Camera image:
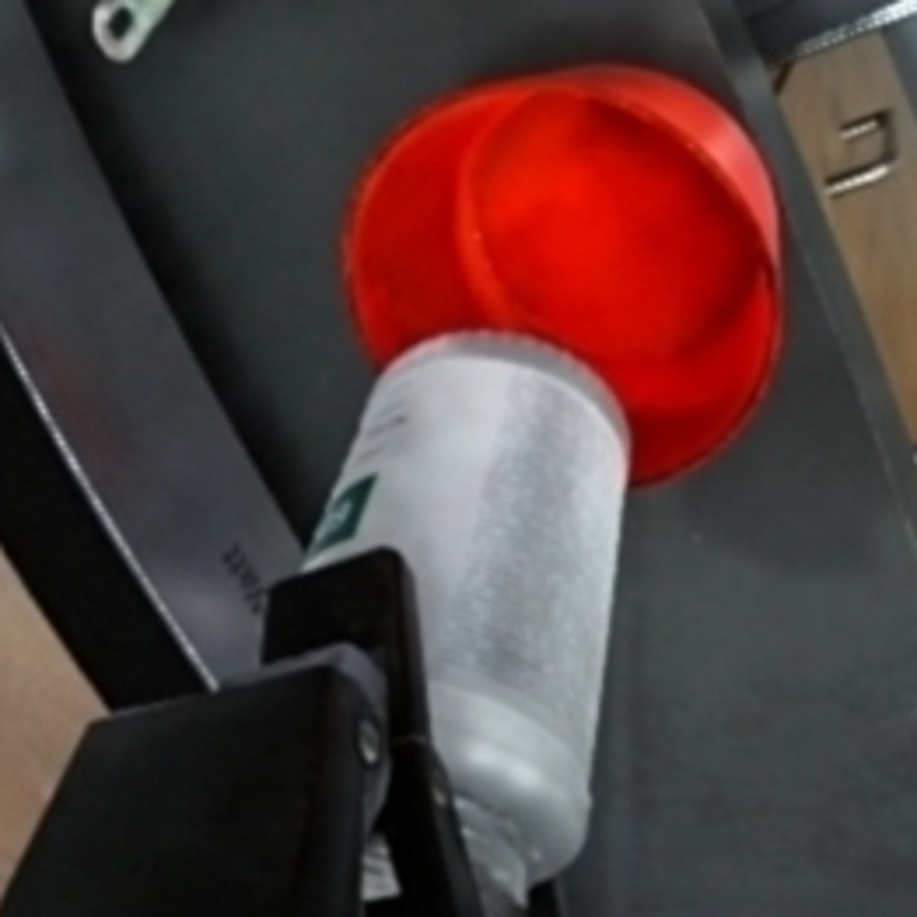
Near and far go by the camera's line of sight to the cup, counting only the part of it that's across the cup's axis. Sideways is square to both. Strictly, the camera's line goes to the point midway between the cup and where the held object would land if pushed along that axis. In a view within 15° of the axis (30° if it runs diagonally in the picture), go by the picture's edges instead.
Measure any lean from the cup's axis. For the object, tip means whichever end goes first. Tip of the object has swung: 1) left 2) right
1

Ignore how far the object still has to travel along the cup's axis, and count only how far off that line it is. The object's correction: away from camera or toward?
Toward the camera.
